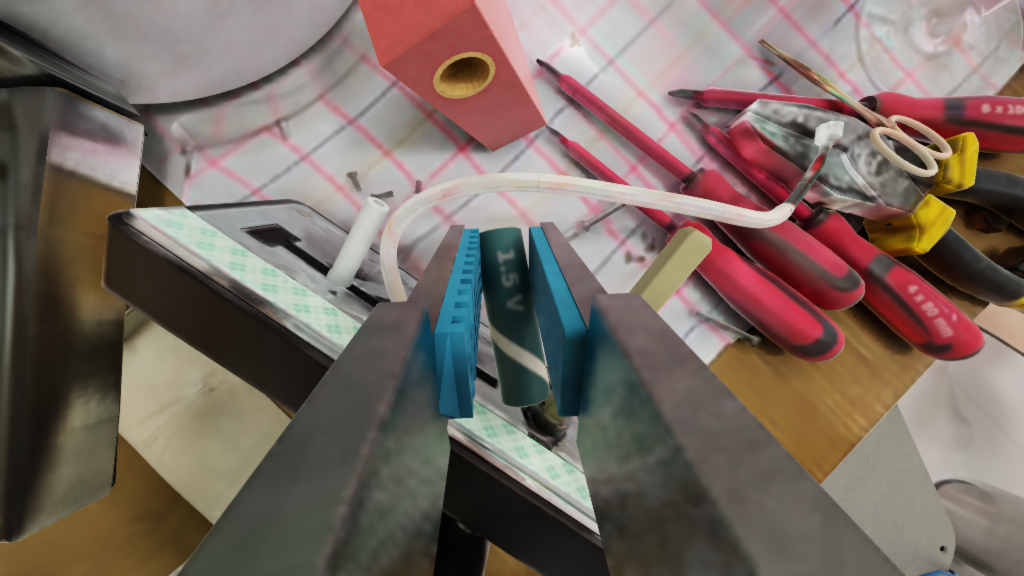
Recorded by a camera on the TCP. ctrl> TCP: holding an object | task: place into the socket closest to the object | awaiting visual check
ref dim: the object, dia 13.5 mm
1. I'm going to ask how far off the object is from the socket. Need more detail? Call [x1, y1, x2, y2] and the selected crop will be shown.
[320, 0, 850, 530]
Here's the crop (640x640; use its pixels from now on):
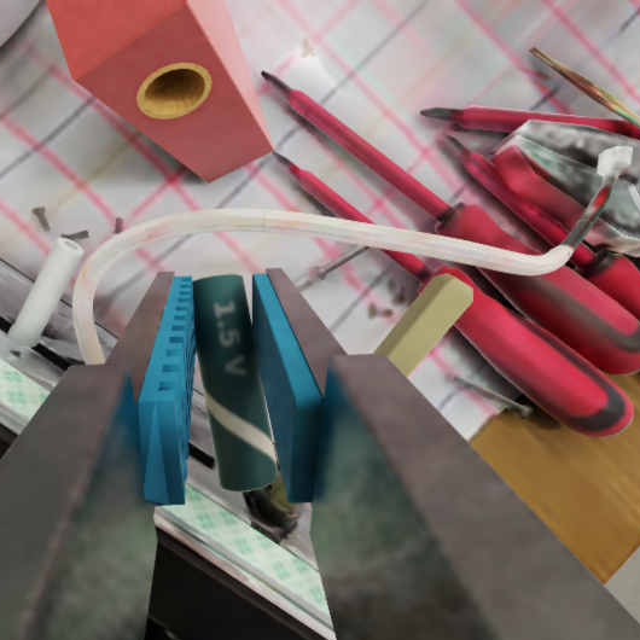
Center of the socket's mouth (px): (174, 93)
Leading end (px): (213, 280)
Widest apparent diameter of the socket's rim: 64 px
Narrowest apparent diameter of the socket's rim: 42 px
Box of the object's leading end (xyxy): [184, 272, 242, 287]
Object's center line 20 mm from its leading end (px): (229, 366)
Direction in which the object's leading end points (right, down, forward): [-0.18, -0.98, 0.01]
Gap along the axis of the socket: 44.5 mm
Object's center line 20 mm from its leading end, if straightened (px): (241, 363)
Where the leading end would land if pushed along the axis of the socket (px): (152, 95)

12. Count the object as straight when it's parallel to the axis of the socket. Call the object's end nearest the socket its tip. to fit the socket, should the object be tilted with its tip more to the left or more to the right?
left

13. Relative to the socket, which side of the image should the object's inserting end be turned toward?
Left

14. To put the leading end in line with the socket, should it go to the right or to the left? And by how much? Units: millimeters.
4.9 mm right

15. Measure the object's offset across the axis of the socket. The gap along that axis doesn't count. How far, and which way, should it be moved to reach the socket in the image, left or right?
4.9 mm right

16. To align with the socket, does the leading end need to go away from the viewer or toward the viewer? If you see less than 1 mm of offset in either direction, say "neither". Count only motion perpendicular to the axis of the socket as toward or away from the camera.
Away

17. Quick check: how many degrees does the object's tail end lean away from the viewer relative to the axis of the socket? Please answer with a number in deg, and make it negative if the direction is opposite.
-1
